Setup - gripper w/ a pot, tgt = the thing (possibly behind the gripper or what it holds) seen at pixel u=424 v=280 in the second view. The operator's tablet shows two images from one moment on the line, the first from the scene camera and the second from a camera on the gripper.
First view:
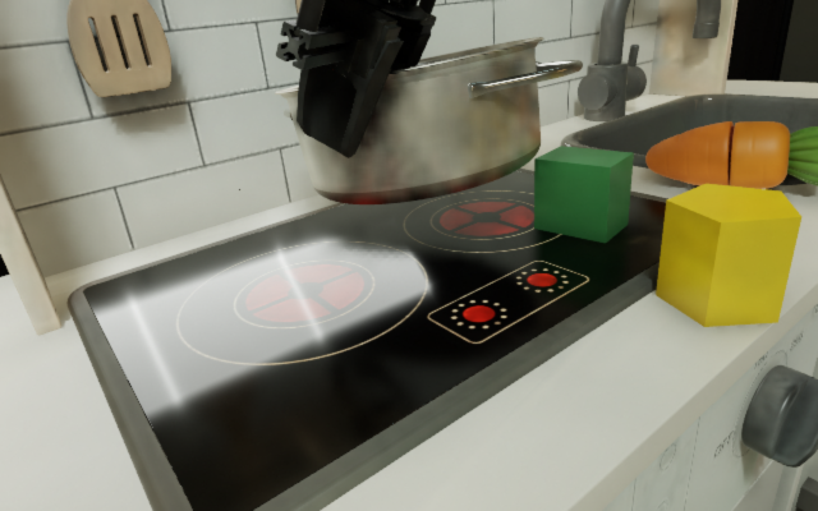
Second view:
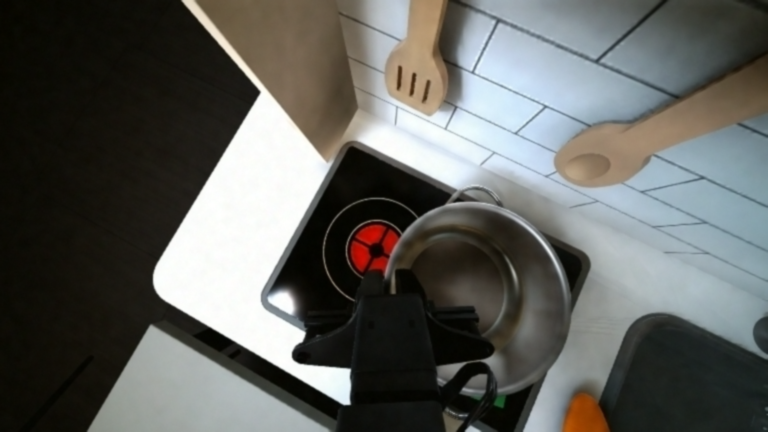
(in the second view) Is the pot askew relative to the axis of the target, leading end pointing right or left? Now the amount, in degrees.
Left, 1°
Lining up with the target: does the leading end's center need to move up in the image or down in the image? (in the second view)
Up
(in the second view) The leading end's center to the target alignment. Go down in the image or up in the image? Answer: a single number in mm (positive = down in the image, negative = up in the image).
-2.7
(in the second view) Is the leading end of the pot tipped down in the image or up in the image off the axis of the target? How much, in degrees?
Down, 7°
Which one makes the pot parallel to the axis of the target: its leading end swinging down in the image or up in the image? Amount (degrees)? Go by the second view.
Up, 7°
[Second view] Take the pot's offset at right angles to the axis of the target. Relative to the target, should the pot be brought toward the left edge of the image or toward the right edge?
It should be brought toward the left edge.
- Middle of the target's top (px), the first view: [410, 252]
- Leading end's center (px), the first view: [427, 175]
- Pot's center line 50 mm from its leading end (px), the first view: [408, 69]
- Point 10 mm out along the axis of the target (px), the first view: [408, 233]
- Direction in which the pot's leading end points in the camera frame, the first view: [0.19, 0.92, 0.35]
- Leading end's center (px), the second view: [455, 288]
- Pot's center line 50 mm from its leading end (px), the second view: [475, 290]
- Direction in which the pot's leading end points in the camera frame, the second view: [0.00, 0.24, 0.97]
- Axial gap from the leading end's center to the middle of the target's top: 32.5 mm
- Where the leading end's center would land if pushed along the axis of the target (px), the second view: [446, 282]
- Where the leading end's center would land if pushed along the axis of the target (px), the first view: [432, 235]
